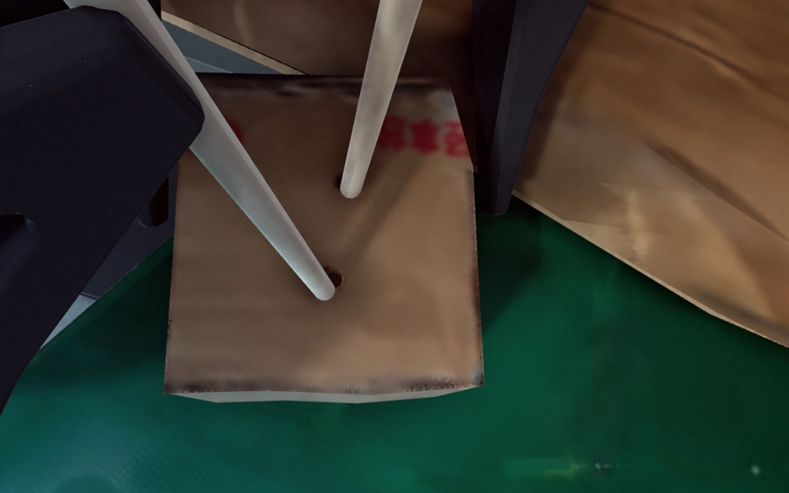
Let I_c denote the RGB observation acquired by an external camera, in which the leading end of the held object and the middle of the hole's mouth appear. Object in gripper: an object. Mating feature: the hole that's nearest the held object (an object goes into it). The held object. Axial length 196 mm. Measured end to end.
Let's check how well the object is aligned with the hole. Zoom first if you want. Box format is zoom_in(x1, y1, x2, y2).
zoom_in(270, 230, 370, 330)
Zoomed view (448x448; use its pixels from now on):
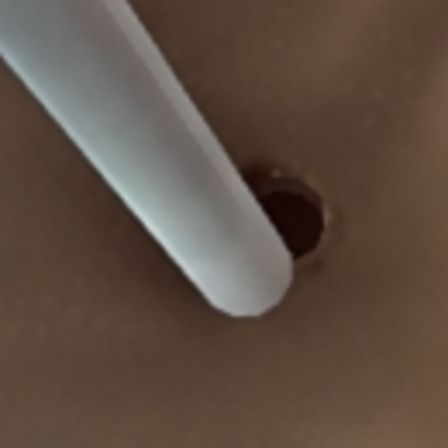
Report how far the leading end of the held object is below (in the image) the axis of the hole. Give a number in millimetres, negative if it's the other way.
3
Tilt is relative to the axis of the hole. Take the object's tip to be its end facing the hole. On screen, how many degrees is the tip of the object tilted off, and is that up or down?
2°, down
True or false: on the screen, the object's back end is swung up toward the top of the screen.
True
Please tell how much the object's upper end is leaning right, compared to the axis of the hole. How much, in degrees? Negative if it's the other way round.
-7
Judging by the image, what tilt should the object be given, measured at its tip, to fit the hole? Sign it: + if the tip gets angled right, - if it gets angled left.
-7°
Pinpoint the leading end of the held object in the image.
(248, 273)
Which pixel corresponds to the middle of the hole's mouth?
(281, 219)
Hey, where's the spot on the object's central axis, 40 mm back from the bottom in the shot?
(89, 59)
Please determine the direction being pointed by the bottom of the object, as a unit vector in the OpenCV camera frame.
[0.04, 0.27, 0.96]
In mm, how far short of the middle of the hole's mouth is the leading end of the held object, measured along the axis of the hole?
Unclear when looking along the axis: roughly 0 to 5 mm. A look from the side would settle it.
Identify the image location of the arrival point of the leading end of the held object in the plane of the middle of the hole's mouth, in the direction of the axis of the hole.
(248, 275)
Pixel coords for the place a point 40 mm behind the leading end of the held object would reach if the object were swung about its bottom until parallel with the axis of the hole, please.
(217, 97)
